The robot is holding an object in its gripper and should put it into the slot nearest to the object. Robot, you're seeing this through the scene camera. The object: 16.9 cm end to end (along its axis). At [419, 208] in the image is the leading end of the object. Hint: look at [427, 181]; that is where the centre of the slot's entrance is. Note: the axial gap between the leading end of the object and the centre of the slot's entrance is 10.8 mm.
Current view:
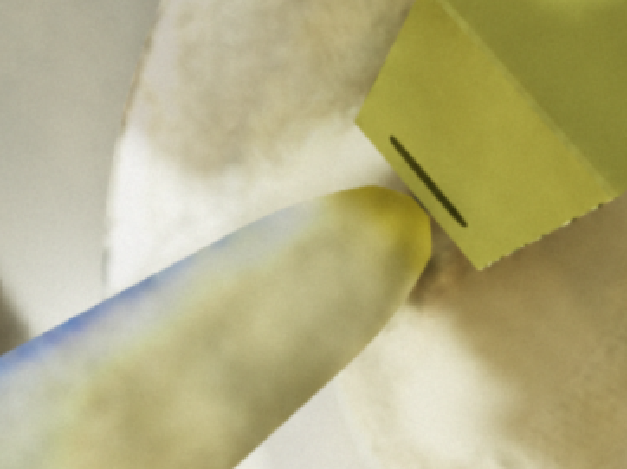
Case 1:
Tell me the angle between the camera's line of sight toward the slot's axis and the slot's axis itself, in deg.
55
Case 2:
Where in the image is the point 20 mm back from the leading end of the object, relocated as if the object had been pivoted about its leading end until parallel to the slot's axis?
[304, 295]
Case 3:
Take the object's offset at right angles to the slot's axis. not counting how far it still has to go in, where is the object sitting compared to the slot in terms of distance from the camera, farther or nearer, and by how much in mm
nearer, 10.5 mm
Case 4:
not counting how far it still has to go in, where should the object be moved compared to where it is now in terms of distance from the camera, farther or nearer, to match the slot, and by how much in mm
farther, 10.5 mm
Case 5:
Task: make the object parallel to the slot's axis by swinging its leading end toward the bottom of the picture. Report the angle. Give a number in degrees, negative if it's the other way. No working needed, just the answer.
-2
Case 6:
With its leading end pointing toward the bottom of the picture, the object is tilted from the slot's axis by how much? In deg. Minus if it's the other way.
2
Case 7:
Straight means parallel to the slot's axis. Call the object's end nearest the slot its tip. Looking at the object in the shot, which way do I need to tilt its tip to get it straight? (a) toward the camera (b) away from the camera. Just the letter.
a
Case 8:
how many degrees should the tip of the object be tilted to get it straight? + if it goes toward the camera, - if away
+21°
